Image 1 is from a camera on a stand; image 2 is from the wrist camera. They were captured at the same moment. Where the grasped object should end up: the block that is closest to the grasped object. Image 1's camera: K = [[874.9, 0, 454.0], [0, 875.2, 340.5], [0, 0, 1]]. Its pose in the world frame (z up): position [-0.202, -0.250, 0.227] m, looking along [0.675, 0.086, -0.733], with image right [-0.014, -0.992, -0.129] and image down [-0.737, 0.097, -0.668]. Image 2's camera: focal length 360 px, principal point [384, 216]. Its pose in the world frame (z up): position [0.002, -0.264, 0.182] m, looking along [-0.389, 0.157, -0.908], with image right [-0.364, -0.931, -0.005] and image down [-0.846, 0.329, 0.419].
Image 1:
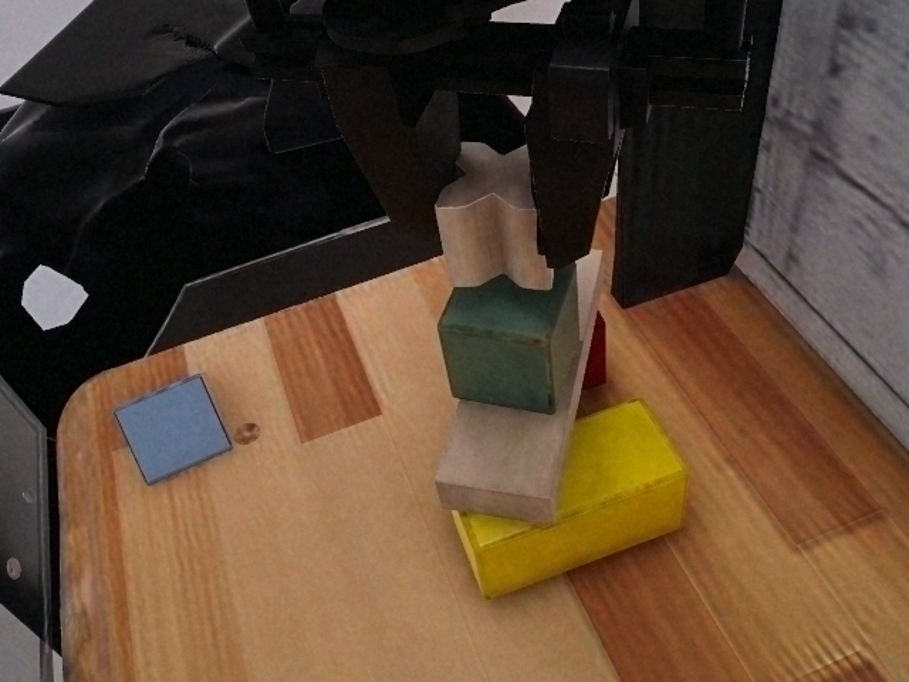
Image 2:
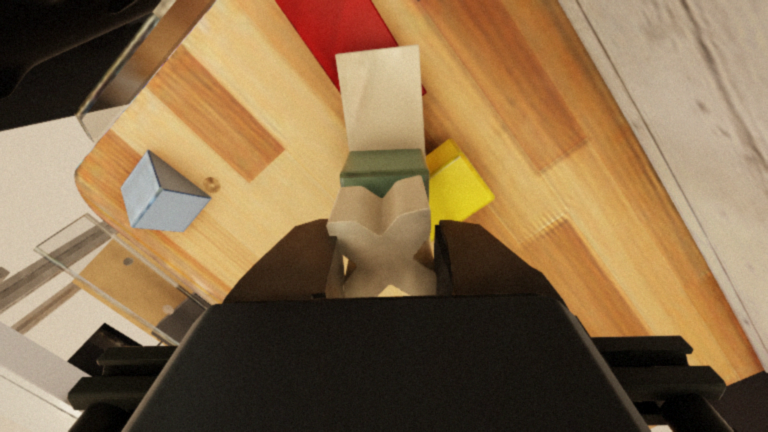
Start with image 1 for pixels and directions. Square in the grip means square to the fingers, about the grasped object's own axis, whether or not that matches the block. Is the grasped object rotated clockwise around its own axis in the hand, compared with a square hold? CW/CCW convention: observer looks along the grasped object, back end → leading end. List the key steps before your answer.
Across its leading end, its midline runs from [459, 252] to [558, 256]
Square in the fingers, that would run from [460, 248] to [556, 260]
So it's rolled about 7° anticlockwise
Final answer: no
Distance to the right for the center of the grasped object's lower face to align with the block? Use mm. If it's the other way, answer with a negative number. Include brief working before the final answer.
Leading end at [508, 254], block at [507, 291]
Gap along the axis ≈ 9.8 mm
Pushed straight on, it lands at [511, 283]
Its miss has a component of 4.8 px to the right
Scale that way ≈ 3.98 px/mm
Offset = 4.8 / 3.98 = 1.2 mm
Final answer: -1.2
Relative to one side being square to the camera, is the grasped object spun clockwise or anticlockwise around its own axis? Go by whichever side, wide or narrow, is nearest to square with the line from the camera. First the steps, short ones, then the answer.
Across its leading end, its midline runs from [459, 252] to [558, 256]
Square to the camera, that would run from [458, 260] to [558, 248]
So it's rolled about 14° clockwise
Final answer: clockwise
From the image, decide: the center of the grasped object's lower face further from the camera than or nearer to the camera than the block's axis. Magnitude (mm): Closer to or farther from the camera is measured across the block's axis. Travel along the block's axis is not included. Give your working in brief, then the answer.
Image 1: leading end at [508, 254], block at [507, 291]
Image 2: leading end at [386, 219], block at [386, 214]
Let g be the gap along the axis, d the offset away from image 1's camera, and s the offset to the right in image 1
s ≈ 1.2 mm
In image 1 it looks 8.9 mm out along the axis: 0.71 g + 0.7 d = 8.9
In image 2 it looks 1.3 mm out along the axis: 0.42 g - 0.84 d - 0.35 s = 1.3
Solving: g = 9.7 mm, d = 2.8 mm
Final answer: further, 2.8 mm
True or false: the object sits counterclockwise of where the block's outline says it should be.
True.
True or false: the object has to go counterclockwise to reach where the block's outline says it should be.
False.
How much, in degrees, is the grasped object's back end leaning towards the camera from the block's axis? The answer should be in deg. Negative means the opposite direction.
0
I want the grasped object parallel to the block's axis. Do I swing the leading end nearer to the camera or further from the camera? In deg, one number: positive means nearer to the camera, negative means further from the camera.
0
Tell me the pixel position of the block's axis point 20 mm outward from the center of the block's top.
[500, 230]
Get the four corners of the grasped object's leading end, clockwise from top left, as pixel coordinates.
[468, 220], [564, 222], [551, 292], [449, 287]
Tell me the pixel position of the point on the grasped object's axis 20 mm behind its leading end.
[500, 189]
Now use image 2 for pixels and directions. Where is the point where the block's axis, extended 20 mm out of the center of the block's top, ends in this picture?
[386, 244]
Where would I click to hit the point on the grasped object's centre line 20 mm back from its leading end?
[385, 252]
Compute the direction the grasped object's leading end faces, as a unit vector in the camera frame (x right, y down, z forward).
[0.01, -0.42, 0.91]
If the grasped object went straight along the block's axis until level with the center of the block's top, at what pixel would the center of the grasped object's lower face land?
[386, 206]
